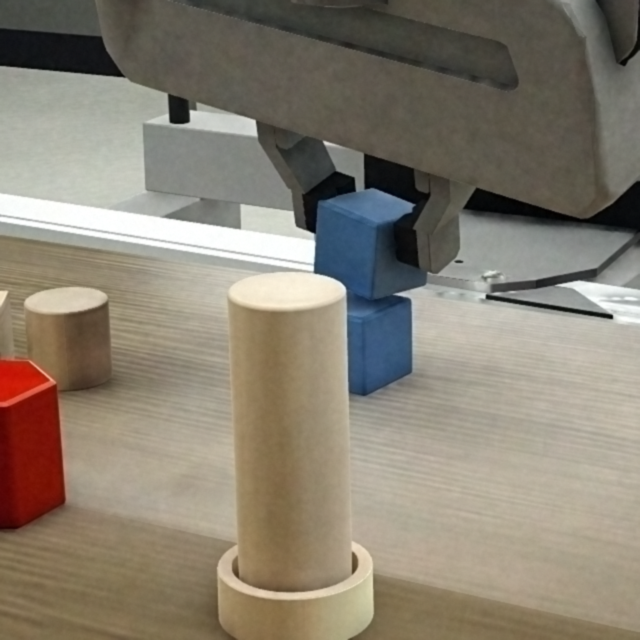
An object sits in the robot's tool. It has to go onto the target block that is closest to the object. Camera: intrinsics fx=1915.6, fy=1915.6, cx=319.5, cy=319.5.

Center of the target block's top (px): [354, 300]
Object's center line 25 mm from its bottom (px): [376, 212]
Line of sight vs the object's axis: 69.5°
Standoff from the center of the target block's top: 4.7 mm
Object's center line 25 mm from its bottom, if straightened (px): [368, 211]
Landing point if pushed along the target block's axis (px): [369, 293]
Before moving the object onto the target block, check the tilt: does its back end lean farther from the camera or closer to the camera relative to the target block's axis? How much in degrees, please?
Closer, 3.3°
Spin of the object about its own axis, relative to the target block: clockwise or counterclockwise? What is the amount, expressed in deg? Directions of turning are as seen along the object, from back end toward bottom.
Clockwise, 8.9°
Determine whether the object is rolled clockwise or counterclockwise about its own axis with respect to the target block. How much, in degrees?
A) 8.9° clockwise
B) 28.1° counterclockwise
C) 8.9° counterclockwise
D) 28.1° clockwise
A
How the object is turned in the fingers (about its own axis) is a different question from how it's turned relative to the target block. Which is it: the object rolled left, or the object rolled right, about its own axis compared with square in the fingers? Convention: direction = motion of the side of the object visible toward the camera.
Left
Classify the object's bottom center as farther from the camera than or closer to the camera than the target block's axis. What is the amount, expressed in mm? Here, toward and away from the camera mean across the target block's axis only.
Farther, 7.6 mm
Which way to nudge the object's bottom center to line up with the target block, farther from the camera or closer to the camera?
Closer
